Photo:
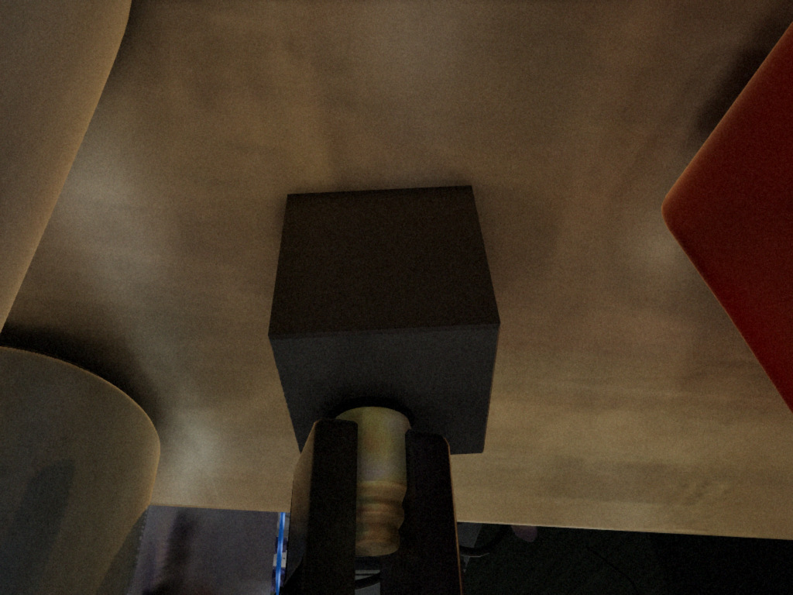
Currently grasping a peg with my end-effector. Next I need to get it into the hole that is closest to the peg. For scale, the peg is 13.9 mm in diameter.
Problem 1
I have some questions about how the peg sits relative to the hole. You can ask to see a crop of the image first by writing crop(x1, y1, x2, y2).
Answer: crop(220, 305, 510, 595)
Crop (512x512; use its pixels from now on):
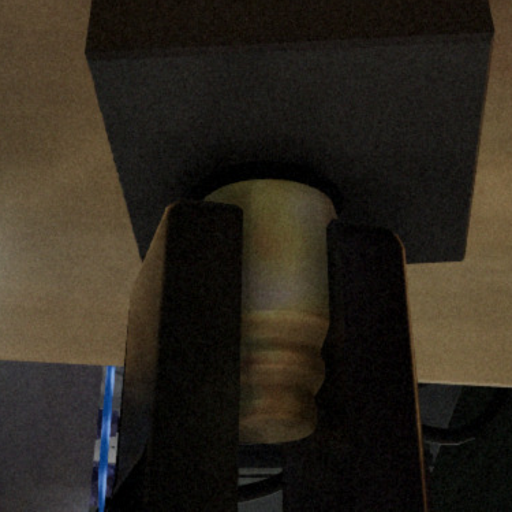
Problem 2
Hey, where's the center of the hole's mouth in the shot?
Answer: (264, 206)
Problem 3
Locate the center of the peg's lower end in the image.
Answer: (266, 207)
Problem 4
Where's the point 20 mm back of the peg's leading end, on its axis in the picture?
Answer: (266, 422)
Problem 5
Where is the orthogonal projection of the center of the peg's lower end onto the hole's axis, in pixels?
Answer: (264, 233)
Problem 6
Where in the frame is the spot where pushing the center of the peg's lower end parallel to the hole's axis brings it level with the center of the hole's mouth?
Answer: (266, 180)
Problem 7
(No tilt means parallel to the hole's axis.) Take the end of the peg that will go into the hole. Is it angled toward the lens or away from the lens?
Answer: Toward the lens
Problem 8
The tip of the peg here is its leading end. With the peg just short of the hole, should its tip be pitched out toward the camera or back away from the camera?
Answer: Back away from the camera
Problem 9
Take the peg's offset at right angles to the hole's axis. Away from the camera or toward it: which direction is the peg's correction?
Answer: Away from the camera.
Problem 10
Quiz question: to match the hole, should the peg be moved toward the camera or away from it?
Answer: Away from it
